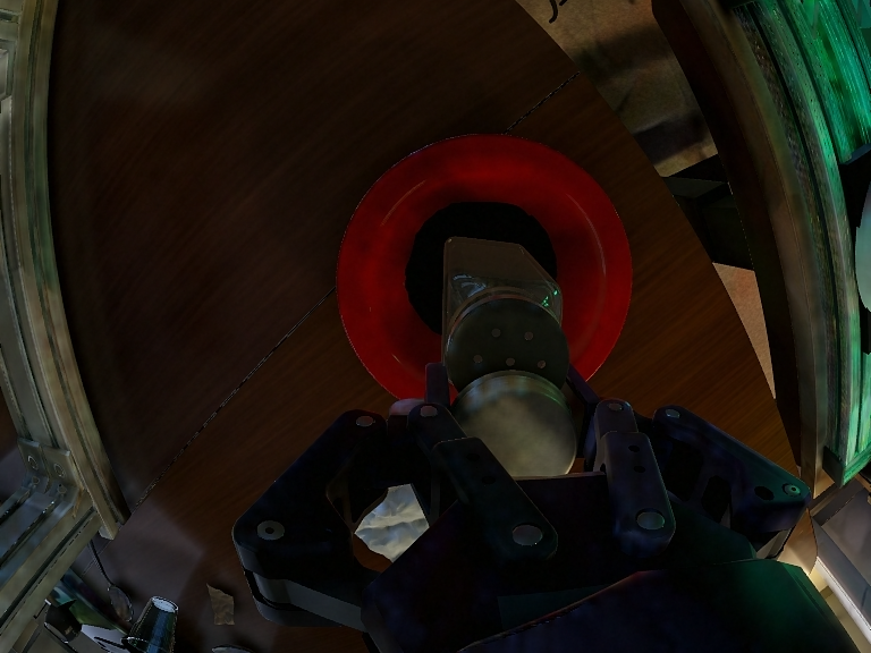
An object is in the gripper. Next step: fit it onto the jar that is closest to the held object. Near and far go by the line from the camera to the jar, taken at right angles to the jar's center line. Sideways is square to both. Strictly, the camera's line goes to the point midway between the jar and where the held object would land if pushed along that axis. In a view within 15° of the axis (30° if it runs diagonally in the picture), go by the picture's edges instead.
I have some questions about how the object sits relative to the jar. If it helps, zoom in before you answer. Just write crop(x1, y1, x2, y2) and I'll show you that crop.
crop(250, 210, 620, 580)
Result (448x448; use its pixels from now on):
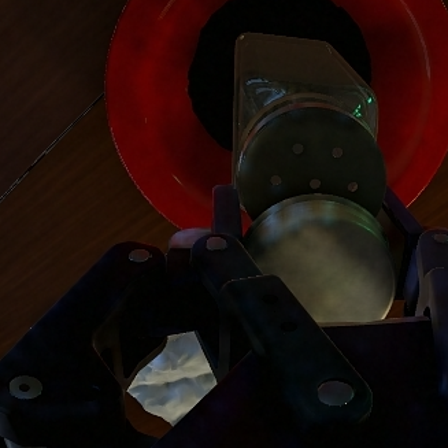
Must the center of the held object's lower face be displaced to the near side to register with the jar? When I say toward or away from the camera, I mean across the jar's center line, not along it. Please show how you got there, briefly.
Leading end at (315, 267), jar at (314, 185)
Gap along the axis ≈ 1.3 mm
Pushed straight on, it lands at (314, 265)
Its miss has a component of 76.1 px to the far side
Scale that way ≈ 3.11 px/mm
Offset = 76.1 / 3.11 = 24.5 mm
Final answer: yes
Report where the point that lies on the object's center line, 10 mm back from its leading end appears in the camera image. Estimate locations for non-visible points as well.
(321, 287)
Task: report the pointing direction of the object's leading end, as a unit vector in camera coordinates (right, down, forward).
[-0.02, -0.31, 0.95]
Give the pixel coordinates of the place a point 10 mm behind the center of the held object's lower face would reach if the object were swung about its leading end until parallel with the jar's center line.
(320, 287)
